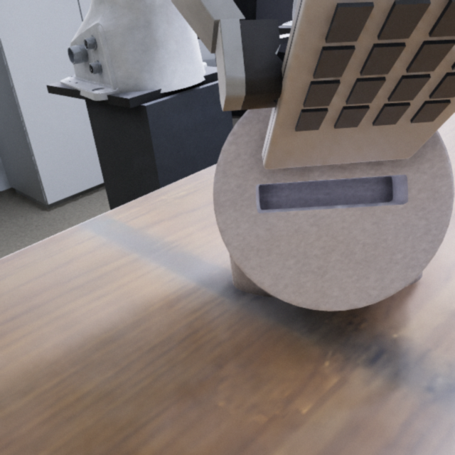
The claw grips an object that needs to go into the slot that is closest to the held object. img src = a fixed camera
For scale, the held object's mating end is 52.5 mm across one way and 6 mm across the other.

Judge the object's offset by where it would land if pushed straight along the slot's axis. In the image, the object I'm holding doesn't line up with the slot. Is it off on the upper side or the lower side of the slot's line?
upper

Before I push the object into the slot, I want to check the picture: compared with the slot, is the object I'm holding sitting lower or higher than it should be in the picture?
higher

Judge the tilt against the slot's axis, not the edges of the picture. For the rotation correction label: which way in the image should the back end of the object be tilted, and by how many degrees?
Left, 8°

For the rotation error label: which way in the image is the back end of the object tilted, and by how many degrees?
Right, 8°

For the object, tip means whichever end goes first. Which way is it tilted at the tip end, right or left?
left

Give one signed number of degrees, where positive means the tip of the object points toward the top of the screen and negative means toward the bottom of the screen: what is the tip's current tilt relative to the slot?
-21

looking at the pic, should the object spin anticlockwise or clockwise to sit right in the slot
clockwise
